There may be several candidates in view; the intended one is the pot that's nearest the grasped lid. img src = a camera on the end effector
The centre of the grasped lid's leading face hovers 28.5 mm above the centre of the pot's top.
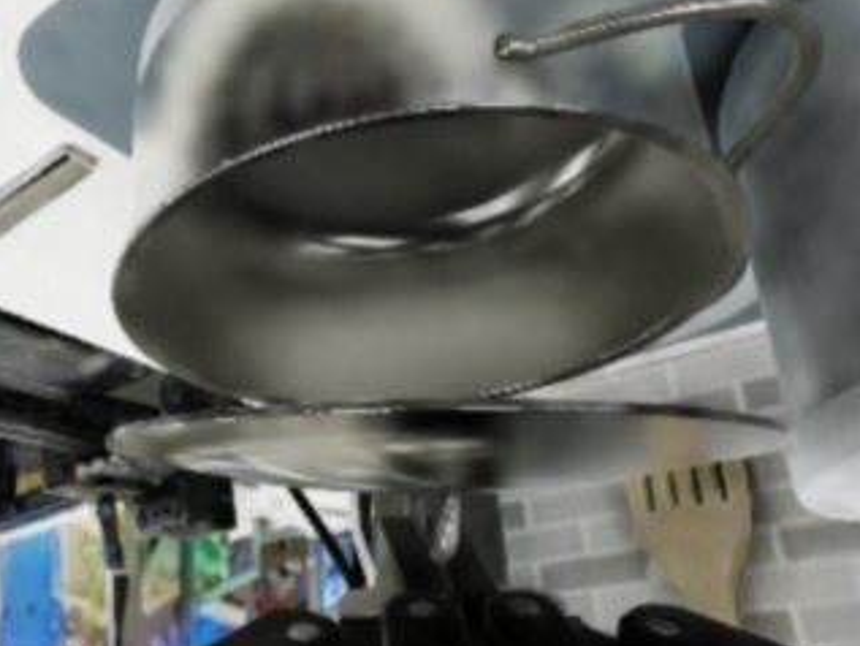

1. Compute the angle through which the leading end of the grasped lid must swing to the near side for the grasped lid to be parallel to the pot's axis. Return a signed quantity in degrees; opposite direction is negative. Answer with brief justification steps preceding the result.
If it were straight, the grasped lid would be seen about 73° from end-on
It's seen about 84° from end-on
Its rear end leans 84 - 73 = 11° to the far side, so its leading end points to the near side
Final answer: -11
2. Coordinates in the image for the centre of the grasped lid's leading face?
(428, 446)
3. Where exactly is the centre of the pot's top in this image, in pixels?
(418, 311)
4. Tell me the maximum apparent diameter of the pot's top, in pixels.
638 px
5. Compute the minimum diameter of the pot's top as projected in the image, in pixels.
299 px
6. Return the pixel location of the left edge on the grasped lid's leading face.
(127, 449)
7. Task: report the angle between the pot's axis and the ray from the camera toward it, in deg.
64°
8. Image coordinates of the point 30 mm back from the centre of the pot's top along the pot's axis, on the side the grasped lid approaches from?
(433, 453)
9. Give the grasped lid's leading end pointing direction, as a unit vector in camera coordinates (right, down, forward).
[0.01, -0.99, 0.15]
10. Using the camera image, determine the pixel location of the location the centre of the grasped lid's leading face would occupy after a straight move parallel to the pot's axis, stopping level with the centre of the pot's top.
(414, 312)
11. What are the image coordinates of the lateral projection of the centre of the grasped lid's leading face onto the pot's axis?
(432, 445)
